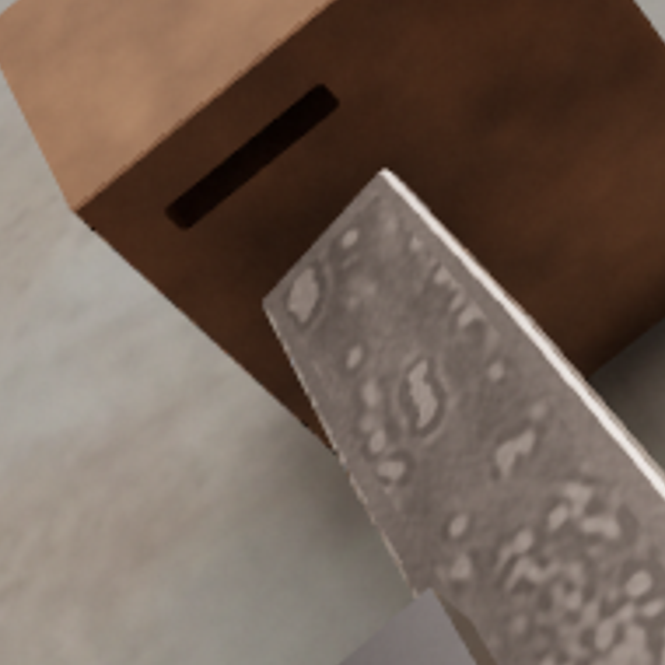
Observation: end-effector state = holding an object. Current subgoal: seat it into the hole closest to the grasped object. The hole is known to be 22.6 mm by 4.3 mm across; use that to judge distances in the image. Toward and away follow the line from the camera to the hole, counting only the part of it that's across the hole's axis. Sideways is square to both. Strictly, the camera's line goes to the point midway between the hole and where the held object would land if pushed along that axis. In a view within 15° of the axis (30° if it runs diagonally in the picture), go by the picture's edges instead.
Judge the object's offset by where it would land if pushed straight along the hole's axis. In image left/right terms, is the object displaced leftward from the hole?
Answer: No
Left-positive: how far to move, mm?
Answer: 2 mm
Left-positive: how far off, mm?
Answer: -2 mm
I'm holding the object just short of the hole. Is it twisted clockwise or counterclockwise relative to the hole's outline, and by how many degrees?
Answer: Counterclockwise, 9.7 degrees.
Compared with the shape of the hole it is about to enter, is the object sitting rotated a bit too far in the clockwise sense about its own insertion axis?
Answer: No
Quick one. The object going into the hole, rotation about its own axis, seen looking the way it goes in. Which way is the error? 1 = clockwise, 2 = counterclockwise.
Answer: 2
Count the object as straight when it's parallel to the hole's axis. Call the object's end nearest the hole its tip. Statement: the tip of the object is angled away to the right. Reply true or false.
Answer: false
